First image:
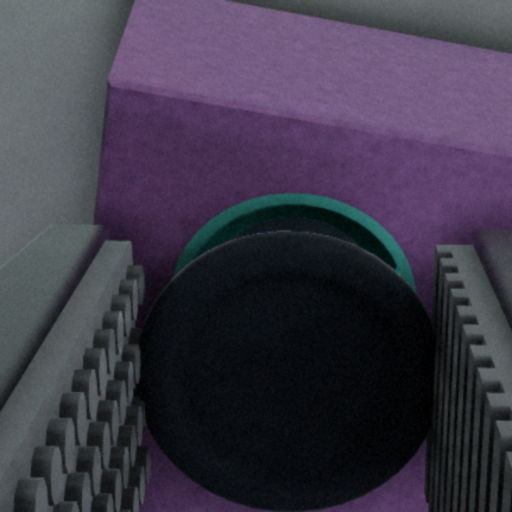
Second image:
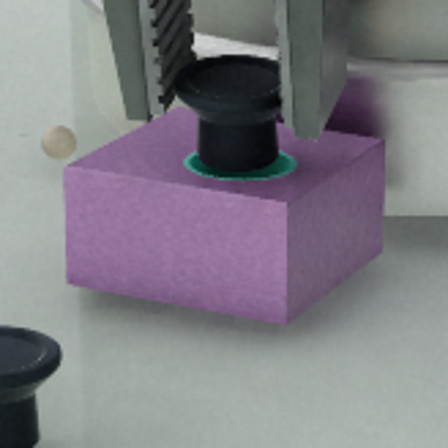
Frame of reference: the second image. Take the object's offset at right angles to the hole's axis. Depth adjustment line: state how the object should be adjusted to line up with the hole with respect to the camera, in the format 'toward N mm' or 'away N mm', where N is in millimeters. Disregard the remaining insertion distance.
away 1.6 mm
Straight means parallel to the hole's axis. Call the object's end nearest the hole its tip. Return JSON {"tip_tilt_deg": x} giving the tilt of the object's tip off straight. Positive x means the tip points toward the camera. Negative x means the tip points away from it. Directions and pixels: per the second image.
{"tip_tilt_deg": -8}
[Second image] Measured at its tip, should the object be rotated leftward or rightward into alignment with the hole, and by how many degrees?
Leftward, 2°
